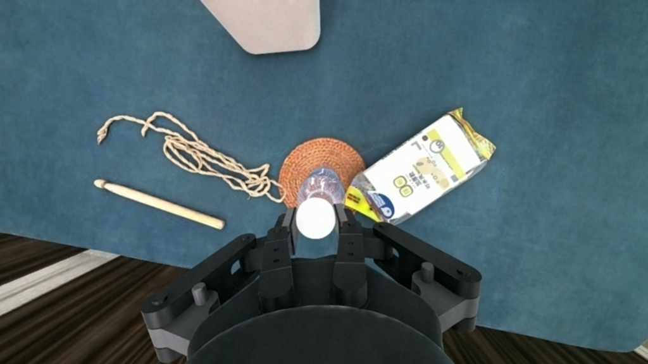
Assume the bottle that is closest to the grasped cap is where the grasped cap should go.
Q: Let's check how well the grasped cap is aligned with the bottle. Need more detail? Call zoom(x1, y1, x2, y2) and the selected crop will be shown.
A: zoom(260, 150, 360, 250)
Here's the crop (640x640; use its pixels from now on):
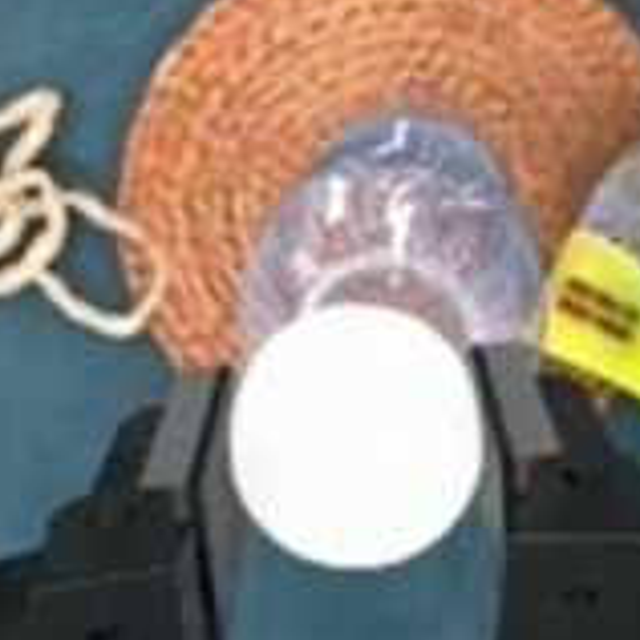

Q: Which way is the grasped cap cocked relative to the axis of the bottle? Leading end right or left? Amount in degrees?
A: left, 3 degrees
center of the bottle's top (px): (387, 345)
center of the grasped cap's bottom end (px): (356, 423)
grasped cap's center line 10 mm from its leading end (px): (356, 444)
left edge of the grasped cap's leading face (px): (233, 424)
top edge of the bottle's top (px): (387, 249)

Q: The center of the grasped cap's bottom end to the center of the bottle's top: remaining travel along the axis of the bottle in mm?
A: Hard to tell from nearly end-on: roughly 29 to 51 mm. A look from the side would help.
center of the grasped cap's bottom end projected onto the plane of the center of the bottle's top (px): (371, 349)
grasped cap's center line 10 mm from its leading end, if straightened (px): (352, 447)
